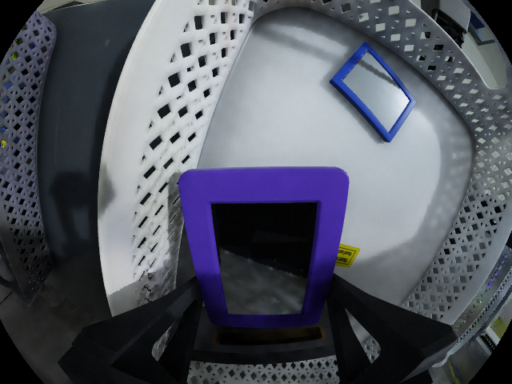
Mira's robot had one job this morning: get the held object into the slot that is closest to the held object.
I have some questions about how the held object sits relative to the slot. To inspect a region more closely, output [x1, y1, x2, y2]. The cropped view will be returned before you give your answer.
[130, 90, 420, 380]
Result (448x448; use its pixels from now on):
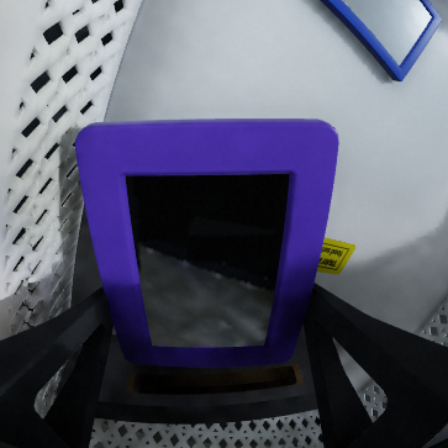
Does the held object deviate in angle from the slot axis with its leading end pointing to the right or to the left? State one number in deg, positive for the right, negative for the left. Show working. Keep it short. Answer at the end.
Leading end at (208, 362)
50 mm back along its center line: (208, 283)
If it were straight, that would be at (205, 282)
The difference has a component of 2.8 px to the right
At about 2.92 px/mm, that's 2.8 / 2.92 = 1.0 mm
Its rear end leans asin(1.0 / 50) = 1° that way, so its leading end points to the left
Answer: -1
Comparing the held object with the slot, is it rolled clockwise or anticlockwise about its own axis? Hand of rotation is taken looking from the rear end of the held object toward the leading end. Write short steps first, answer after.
Across its leading end, its midline runs from (130, 358) to (285, 357)
Matched to the slot, that would run from (129, 360) to (285, 355)
So it's rolled about 2° clockwise
Answer: Clockwise
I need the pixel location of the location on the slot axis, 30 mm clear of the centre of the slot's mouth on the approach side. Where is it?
(215, 349)
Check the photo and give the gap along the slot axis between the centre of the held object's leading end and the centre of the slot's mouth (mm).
17.3 mm
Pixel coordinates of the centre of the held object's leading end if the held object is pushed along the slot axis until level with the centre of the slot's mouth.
(208, 380)
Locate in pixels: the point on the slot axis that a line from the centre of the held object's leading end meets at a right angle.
(215, 365)
